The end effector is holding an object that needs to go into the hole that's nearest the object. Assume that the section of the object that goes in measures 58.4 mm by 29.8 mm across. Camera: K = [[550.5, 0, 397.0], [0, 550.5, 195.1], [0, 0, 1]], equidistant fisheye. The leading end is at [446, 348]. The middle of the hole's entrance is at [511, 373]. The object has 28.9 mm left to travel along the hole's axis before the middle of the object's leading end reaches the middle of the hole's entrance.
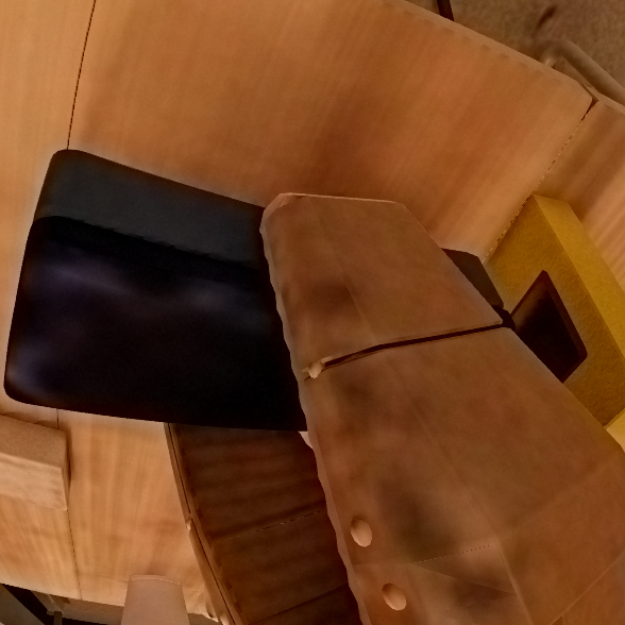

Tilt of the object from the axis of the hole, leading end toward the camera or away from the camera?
away
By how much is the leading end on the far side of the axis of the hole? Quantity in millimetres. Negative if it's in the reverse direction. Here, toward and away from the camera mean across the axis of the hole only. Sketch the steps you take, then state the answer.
Leading end at [446, 348], hole at [511, 373]
Gap along the axis ≈ 28.9 mm
Pushed straight in, it lands at [519, 353]
Its miss has a component of 6.1 px toward the camera
Scale that way ≈ 1.69 px/mm
Offset = 6.1 / 1.69 = 3.6 mm
=> -3.6
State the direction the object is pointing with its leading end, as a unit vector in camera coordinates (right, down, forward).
[0.81, 0.24, 0.54]
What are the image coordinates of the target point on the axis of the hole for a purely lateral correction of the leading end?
[439, 369]
